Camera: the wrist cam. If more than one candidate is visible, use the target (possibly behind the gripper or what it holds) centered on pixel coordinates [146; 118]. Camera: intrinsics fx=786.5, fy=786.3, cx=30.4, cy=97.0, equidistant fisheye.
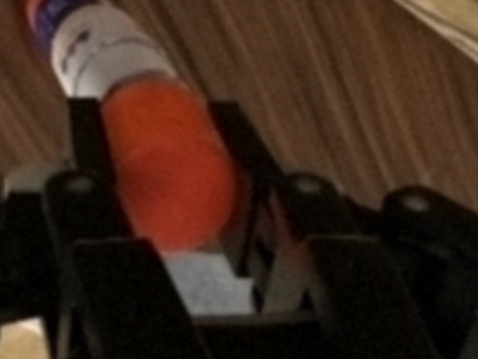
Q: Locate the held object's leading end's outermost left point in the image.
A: [88, 138]
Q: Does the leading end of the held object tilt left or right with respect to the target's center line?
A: Right
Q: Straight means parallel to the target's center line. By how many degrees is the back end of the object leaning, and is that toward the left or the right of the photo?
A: 6.3°, toward the left.
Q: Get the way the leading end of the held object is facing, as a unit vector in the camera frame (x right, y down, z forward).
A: [-0.04, -0.42, 0.91]
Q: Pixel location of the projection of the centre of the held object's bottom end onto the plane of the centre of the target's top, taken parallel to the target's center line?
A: [138, 121]
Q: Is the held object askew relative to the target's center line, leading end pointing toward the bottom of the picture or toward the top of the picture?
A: Up
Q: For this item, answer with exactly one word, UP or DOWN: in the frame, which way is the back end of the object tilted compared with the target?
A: DOWN
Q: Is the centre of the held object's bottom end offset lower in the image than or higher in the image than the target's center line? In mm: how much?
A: 1 mm lower
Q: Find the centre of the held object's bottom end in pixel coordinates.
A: [150, 137]
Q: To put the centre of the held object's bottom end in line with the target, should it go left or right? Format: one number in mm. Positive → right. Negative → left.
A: 2
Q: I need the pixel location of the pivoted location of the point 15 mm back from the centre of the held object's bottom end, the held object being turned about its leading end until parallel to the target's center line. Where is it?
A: [171, 167]
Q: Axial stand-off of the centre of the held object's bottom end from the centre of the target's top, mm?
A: 9 mm
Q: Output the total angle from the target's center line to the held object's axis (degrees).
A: 7.2
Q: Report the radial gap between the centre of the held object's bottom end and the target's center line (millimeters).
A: 2
